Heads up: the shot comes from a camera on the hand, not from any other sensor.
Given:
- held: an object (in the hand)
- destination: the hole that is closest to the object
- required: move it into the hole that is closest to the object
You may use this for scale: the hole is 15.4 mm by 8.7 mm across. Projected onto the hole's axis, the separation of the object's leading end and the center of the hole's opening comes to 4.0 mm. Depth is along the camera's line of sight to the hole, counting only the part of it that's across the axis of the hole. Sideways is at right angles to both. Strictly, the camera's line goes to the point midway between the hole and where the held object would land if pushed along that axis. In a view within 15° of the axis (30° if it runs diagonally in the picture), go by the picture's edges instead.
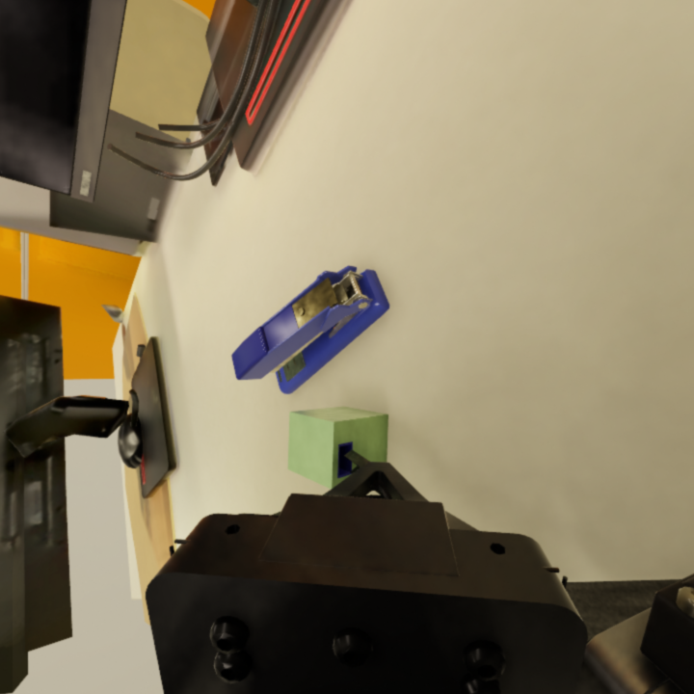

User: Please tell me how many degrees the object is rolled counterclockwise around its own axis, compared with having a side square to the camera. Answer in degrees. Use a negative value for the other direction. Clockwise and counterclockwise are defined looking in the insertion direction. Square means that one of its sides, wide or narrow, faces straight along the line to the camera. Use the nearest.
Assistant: -26

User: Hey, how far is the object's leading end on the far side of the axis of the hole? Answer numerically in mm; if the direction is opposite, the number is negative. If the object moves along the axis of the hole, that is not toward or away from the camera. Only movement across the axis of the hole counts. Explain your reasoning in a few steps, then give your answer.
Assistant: Leading end at (350,461), hole at (345,459)
Gap along the axis ≈ 4.0 mm
Pushed straight in, it lands at (345,459)
Its miss has a component of 0.4 px away from the camera
Scale that way ≈ 1.3 px/mm
Offset = 0.4 / 1.3 = 0.3 mm
Answer: 0.3

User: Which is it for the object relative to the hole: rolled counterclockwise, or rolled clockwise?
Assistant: Counterclockwise

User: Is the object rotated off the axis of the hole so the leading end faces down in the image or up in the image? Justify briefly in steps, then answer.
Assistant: Leading end at (350,461)
10 mm back along its center line: (362,469)
If it were straight, that would be at (364,465)
The difference has a component of 3.9 px down in the image
At about 2.05 px/mm, that's 3.9 / 2.05 = 1.9 mm
Its rear end leans asin(1.9 / 10) = 11° that way, so its leading end points up in the image
Answer: Up

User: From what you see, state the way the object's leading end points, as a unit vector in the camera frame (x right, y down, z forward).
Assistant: [-0.64, -0.19, 0.75]

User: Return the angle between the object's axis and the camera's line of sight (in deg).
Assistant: 47°

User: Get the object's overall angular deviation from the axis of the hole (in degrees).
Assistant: 11°
